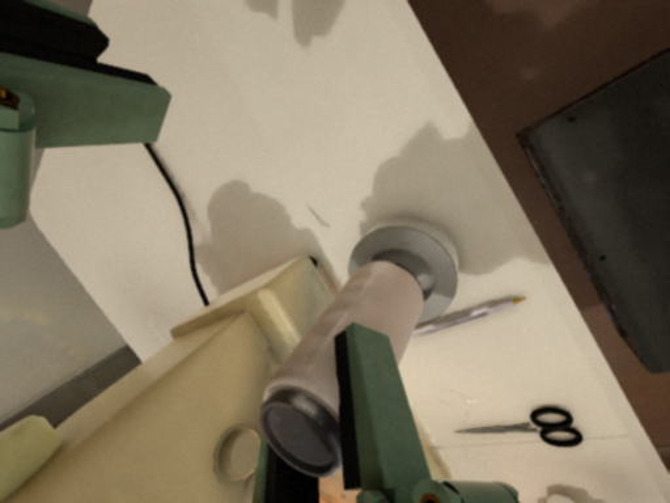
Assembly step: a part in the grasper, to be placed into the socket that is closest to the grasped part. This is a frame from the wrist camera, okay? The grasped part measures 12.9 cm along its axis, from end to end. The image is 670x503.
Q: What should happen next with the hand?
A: Swing the part's rear end 2.7 deg right and 2.1 deg away from the camera, pivoting on its leading end. Move the part 4.2 mm right. Then guide it straight in.
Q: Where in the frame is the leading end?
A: [387, 290]
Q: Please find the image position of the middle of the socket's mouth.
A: [398, 278]
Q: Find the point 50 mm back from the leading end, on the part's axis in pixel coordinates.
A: [365, 325]
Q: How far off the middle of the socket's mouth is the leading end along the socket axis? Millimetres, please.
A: 24.1 mm
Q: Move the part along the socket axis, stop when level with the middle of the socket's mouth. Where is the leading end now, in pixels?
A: [393, 276]
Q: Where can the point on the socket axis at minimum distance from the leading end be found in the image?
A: [392, 292]
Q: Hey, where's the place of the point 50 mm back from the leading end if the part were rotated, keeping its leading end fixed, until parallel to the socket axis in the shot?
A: [368, 329]
